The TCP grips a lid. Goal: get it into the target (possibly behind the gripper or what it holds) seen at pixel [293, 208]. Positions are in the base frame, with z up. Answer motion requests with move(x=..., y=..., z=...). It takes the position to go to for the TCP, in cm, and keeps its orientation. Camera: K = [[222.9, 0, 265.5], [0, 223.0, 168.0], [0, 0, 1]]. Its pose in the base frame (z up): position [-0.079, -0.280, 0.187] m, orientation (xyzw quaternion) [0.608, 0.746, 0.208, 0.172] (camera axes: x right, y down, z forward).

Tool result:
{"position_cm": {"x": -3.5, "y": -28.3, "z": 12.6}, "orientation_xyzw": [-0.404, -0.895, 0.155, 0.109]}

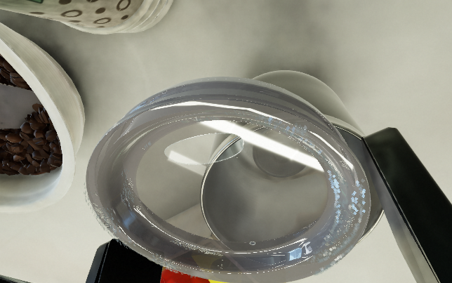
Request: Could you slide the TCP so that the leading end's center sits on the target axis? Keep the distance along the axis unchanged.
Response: move(x=-2.1, y=-25.8, z=12.6)
